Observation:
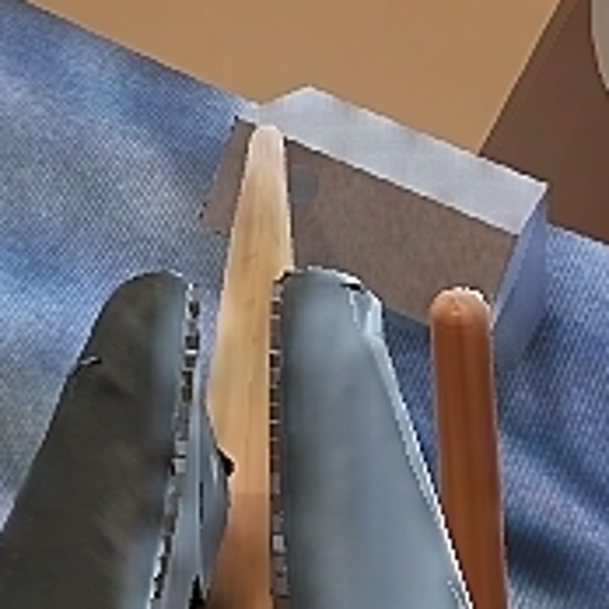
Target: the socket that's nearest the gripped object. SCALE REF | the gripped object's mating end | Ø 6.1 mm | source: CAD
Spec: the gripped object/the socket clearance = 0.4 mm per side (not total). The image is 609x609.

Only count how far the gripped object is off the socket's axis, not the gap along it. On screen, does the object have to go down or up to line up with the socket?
Down
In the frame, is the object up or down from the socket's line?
It's up from the line in the frame.
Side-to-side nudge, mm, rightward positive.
4.0 mm
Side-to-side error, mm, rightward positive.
-4.0 mm
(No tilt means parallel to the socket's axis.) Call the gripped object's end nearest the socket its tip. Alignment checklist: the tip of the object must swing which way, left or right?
right
